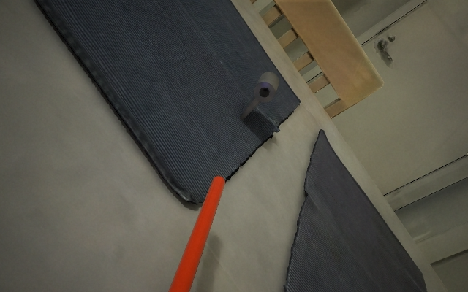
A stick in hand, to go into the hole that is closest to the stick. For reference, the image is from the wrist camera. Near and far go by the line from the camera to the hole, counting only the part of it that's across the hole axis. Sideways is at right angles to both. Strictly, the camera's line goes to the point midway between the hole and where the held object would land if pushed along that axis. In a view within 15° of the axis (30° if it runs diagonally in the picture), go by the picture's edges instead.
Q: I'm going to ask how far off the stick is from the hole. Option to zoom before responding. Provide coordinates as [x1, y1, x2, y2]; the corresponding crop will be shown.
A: [130, 60, 310, 240]
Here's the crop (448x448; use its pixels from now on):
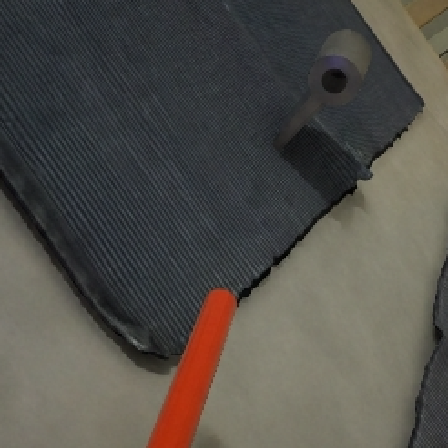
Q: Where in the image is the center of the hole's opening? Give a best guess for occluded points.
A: (334, 80)
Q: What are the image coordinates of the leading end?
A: (221, 302)
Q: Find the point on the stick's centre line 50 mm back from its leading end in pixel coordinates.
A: (177, 422)
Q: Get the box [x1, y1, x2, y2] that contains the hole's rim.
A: [321, 68, 347, 93]
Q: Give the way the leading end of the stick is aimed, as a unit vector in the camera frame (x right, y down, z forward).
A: [0.14, -0.40, 0.90]
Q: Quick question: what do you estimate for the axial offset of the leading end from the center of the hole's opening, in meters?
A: 0.1643 m
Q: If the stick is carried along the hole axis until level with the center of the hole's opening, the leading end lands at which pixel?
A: (319, 96)
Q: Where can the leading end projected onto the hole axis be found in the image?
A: (243, 281)
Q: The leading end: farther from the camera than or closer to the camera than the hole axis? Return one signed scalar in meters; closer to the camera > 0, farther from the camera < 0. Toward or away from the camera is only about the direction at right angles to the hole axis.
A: -0.0085
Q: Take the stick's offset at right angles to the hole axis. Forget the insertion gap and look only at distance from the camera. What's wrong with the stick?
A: Too far from the camera.
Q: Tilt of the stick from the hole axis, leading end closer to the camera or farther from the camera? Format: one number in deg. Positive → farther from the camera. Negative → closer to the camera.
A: +3.0
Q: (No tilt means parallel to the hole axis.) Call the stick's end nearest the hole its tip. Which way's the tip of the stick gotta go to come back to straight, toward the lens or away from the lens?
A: Toward
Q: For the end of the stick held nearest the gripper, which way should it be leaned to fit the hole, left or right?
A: left
